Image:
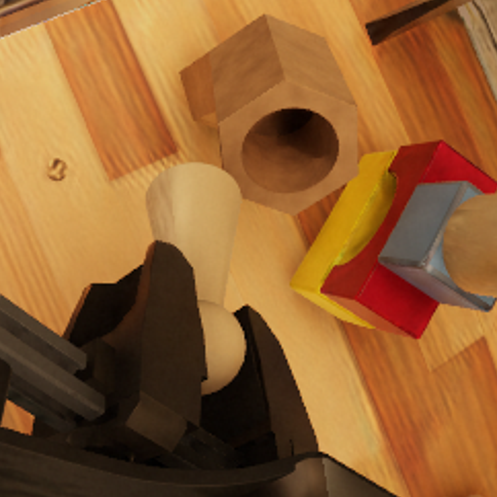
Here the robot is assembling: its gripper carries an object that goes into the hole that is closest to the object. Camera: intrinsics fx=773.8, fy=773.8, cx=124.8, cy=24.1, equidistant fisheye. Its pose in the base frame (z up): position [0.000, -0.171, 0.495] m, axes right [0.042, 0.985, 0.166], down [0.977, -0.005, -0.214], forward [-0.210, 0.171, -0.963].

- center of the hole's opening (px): [290, 151]
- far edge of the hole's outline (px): [294, 192]
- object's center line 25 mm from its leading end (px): [194, 267]
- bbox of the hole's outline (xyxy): [241, 107, 339, 193]
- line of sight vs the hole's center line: 32°
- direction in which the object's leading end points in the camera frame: [0.06, -0.43, 0.90]
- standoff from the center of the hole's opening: 15.6 mm
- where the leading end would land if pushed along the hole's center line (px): [192, 168]
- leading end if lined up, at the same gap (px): [298, 183]
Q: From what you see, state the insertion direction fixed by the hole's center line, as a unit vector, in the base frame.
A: [-0.54, 0.22, -0.81]
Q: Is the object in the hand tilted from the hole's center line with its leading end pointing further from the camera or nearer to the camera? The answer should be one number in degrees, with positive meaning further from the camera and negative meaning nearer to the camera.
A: -5
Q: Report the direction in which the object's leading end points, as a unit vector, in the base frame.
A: [-0.61, 0.21, -0.76]
